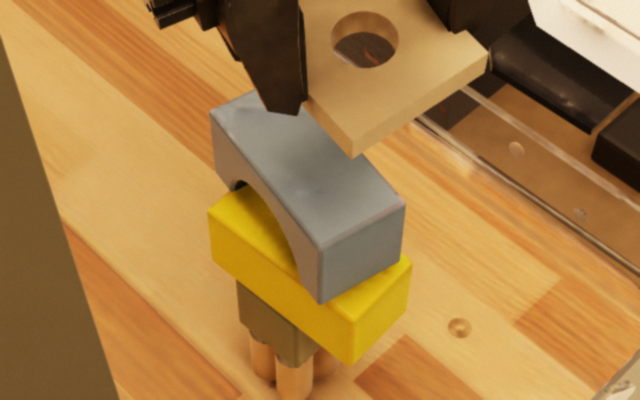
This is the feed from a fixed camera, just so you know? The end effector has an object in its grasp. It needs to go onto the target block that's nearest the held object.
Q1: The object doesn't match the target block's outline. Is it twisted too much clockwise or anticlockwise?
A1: anticlockwise
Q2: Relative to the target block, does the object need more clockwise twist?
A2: Yes.
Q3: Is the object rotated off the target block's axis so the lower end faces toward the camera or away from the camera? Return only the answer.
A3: away
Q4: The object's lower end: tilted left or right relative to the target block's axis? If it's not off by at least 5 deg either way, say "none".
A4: none
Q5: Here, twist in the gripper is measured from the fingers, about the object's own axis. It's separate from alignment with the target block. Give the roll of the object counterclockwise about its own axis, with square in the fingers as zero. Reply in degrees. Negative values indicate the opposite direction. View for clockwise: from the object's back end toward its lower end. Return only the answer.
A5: 10
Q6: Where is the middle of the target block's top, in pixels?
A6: [304, 154]
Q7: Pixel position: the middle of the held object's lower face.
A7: [364, 58]
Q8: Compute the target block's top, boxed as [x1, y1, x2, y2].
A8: [206, 68, 408, 250]
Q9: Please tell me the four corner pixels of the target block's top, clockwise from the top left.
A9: [206, 108], [291, 68], [408, 202], [319, 250]
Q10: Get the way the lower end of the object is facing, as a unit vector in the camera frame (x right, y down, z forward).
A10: [0.01, 0.44, 0.90]
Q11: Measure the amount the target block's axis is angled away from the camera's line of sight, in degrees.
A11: 39 deg
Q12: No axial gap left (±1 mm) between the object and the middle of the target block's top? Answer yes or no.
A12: no
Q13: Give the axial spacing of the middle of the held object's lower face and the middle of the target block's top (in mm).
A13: 39.3 mm
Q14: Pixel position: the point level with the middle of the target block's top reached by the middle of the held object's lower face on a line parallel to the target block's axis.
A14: [359, 156]
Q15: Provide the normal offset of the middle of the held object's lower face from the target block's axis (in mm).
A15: 15.6 mm
